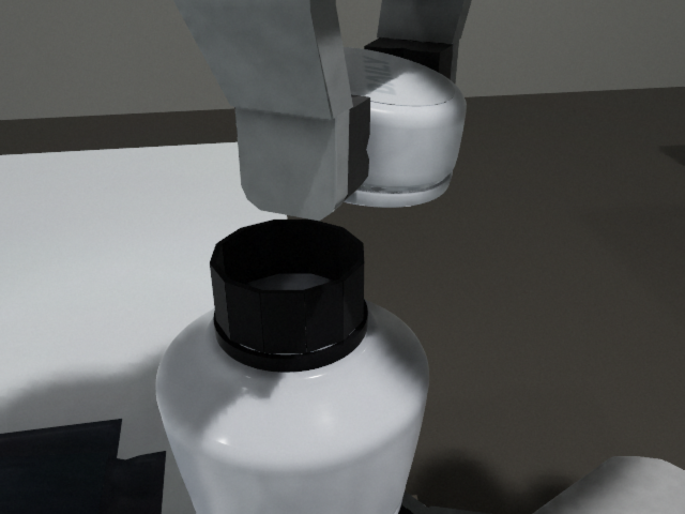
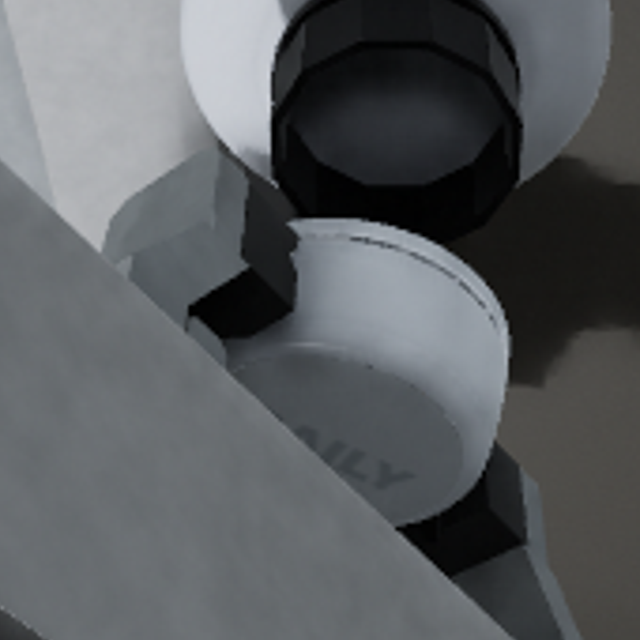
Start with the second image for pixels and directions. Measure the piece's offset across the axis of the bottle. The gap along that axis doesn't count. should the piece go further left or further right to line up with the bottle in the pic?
further right

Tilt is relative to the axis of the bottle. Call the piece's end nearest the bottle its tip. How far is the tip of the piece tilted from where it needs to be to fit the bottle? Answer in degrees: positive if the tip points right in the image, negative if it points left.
+8°

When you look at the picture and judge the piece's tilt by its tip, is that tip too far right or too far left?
The tip is too far right.

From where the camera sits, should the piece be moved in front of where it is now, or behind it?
in front

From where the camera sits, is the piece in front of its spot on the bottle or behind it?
behind

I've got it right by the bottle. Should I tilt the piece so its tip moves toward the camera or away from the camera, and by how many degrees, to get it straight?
Tip away from the camera, 8°

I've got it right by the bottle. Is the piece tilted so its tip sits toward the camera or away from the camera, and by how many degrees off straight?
Tip toward the camera, 8°

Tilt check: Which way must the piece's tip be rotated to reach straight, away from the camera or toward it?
The tip must be rotated 8° away from the camera.
